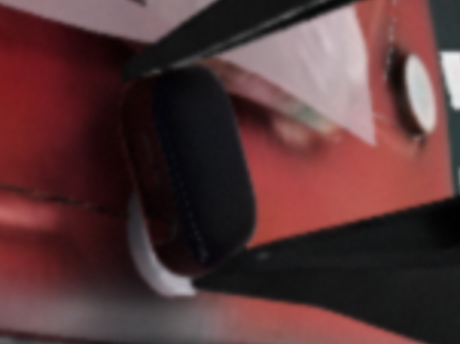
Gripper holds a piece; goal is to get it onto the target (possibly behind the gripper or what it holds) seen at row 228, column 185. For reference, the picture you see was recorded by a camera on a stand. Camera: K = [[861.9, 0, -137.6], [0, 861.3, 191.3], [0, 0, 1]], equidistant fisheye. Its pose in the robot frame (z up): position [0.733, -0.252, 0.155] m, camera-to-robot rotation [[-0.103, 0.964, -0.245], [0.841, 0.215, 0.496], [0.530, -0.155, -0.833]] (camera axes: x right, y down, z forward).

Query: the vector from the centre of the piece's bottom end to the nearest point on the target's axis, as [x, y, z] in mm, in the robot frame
[10.0, 11.7, 0.0]
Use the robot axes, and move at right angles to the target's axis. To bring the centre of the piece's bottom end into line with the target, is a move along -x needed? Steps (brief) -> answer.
Move down in the image ≈ 13.2 mm, along [0.95, 0.32, 0.00]
Move farther from the camera ≈ 7.9 mm, along [-0.32, 0.95, 0.00]
x: 13.2 × 0.95 + 7.9 × -0.32 = 10.0 mm
Answer: No
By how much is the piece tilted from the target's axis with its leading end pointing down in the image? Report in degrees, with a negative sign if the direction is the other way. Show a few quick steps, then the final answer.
Leading end at (169, 172)
10 mm back along its center line: (208, 163)
If it were straight, that would be at (205, 164)
The difference has a component of 0.5 px up in the image
At about 4.71 px/mm, that's 0.5 / 4.71 = 0.1 mm
Its back end leans asin(0.1 / 10) = 1° that way, so its leading end points down in the image
Answer: 1
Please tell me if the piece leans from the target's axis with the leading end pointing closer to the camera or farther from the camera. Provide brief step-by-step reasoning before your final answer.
If it were straight, the piece would be seen about 54° from end-on
It's seen about 61° from end-on
Its back end leans 61 - 54 = 7° farther from the camera, so its leading end points closer to the camera
Answer: Closer
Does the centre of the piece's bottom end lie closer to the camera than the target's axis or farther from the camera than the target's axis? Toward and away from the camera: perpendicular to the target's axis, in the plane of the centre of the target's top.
Closer
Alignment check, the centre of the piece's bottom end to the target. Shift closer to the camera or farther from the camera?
Farther
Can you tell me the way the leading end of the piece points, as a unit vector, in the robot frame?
[0.05, -0.12, -0.99]
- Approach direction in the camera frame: [-0.53, 0.15, 0.83]
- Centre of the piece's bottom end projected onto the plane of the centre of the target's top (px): (155, 175)
